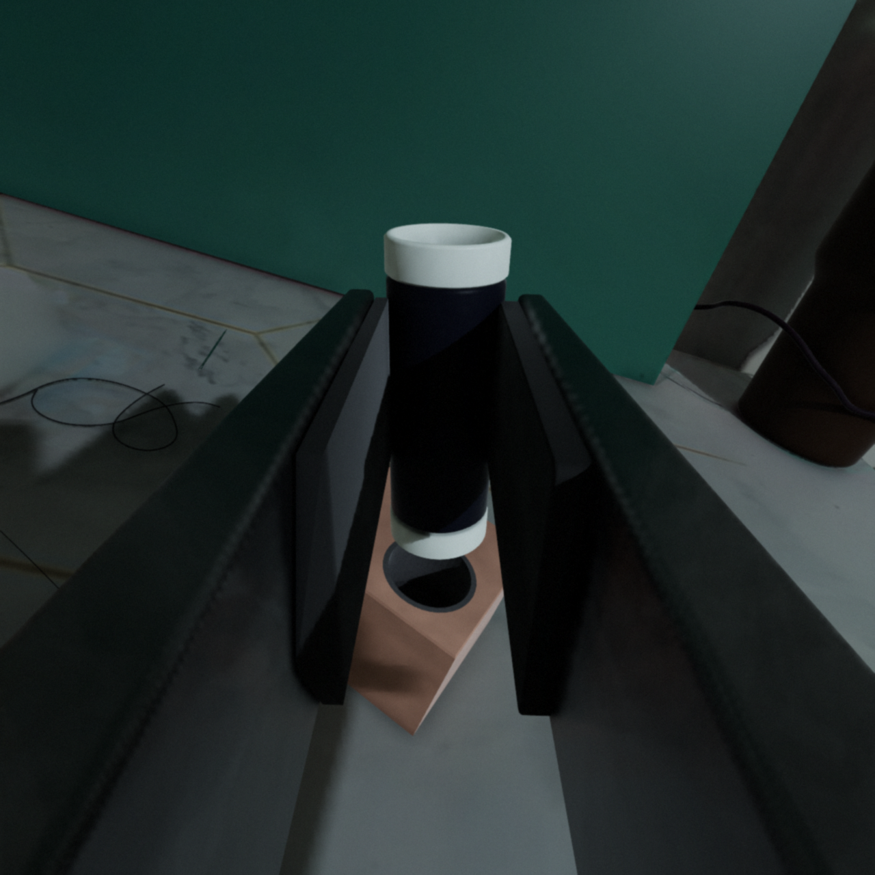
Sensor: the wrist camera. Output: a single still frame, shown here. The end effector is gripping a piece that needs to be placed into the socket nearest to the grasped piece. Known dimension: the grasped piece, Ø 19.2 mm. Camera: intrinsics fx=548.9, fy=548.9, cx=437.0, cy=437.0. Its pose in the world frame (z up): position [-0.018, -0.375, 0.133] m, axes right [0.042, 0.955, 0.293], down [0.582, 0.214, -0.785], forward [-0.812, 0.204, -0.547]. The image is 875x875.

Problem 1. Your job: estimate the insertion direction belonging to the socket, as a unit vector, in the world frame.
[0.00, 0.00, -1.00]
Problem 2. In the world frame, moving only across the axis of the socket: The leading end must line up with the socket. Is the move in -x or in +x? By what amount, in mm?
-x, 8.9 mm
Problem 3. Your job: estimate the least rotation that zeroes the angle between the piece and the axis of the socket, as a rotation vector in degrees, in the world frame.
[-15, 5, 0]
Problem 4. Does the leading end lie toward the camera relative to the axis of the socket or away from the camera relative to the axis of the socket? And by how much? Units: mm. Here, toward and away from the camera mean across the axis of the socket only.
toward, 10.2 mm
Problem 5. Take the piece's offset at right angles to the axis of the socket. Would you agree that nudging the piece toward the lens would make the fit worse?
Yes
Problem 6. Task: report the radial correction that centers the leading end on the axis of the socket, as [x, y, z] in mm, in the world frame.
[-8.9, 5.4, 0.0]
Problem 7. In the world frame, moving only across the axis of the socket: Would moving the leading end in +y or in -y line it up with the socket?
+y
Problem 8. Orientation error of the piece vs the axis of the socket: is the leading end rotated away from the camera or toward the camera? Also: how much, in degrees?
0°
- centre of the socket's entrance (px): x=430, y=571
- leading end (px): x=438, y=528
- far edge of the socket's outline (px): x=441, y=543
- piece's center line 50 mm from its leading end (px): x=446, y=279
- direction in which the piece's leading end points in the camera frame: [-0.02, 0.86, 0.50]
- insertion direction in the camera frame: [-0.29, 0.78, 0.55]
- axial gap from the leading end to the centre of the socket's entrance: 22.6 mm
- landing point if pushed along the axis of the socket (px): x=408, y=598
